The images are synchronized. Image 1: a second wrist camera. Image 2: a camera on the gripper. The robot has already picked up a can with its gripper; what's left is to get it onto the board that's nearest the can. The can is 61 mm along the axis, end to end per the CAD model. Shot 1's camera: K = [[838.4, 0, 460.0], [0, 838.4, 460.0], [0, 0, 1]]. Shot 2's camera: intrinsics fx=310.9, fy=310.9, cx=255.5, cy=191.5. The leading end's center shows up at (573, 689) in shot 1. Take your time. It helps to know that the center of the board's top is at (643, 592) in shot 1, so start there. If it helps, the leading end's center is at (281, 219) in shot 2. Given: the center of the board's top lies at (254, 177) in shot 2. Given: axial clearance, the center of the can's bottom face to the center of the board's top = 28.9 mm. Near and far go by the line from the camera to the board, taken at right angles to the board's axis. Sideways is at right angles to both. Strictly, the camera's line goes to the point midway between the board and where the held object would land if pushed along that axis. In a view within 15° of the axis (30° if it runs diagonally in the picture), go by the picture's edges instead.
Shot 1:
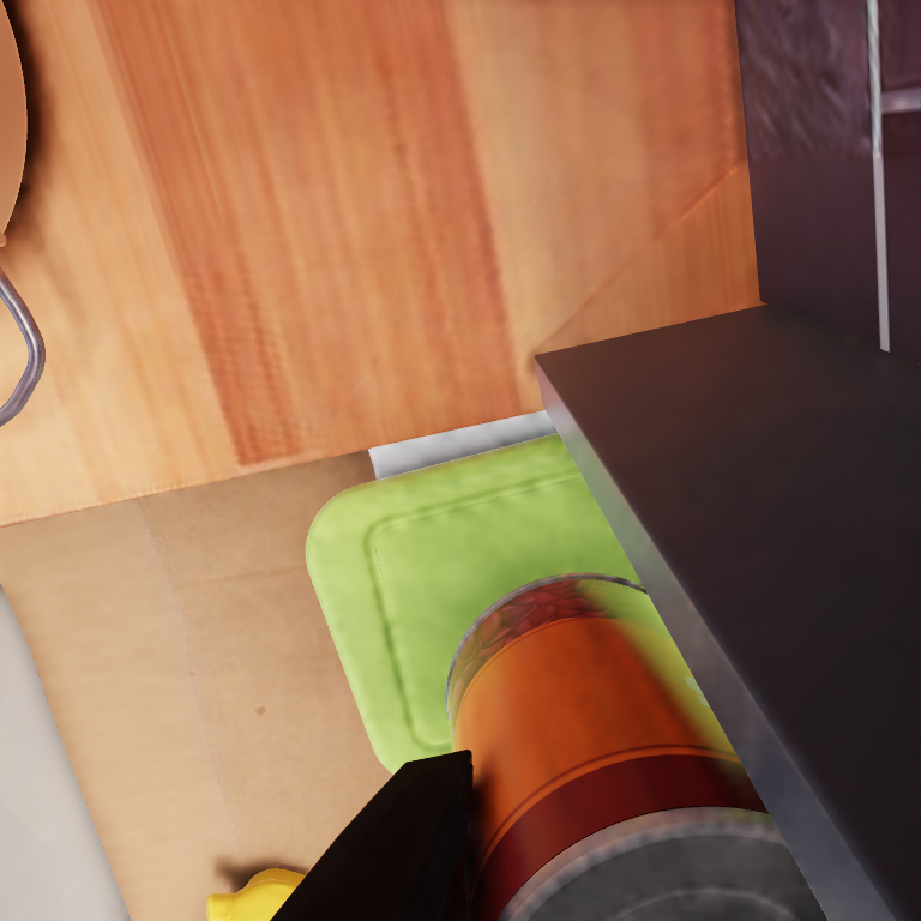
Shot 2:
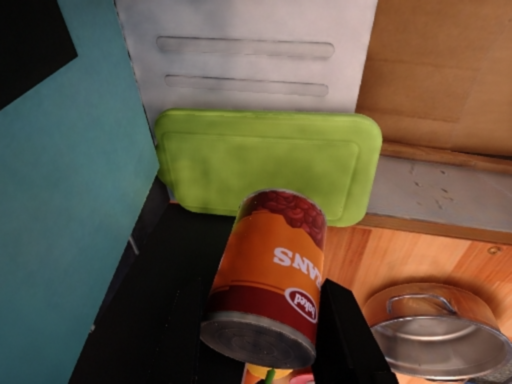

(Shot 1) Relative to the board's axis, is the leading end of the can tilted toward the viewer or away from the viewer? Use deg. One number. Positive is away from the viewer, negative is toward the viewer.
3.4

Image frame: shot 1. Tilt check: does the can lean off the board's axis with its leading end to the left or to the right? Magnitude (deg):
2.2 degrees left

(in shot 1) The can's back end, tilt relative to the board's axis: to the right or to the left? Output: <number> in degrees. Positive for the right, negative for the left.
2.2
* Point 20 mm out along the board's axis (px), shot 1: (671, 645)
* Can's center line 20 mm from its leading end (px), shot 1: (599, 760)
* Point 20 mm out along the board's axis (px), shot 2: (246, 200)
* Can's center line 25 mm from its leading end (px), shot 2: (272, 262)
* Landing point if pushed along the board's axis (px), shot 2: (288, 182)
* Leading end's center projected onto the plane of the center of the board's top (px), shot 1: (548, 606)
